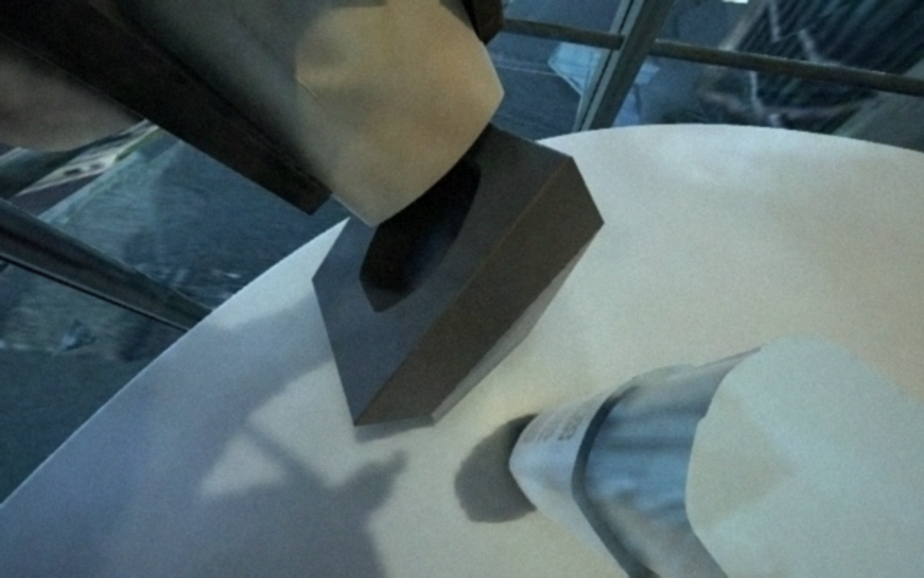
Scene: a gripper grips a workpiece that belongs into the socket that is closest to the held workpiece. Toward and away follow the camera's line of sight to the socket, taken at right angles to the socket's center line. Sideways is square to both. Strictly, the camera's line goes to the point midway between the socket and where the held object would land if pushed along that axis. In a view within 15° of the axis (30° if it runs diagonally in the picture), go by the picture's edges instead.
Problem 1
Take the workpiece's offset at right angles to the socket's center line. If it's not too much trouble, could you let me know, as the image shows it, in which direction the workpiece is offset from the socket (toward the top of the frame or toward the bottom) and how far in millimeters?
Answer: Toward the top of the frame, 18 mm
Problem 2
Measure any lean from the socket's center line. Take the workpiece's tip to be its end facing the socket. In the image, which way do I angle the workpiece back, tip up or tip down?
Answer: Tip up
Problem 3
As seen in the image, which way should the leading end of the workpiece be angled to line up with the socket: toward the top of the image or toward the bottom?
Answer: top
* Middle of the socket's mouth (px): (411, 230)
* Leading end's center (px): (424, 154)
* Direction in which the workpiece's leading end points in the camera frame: [0.51, 0.46, 0.73]
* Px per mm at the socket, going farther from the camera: 2.2
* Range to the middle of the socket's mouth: 7.7 cm
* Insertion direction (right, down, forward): [0.61, 0.25, 0.75]
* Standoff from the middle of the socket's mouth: 6 mm
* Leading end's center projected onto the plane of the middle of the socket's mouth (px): (440, 168)
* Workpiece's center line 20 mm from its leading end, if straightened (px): (353, 91)
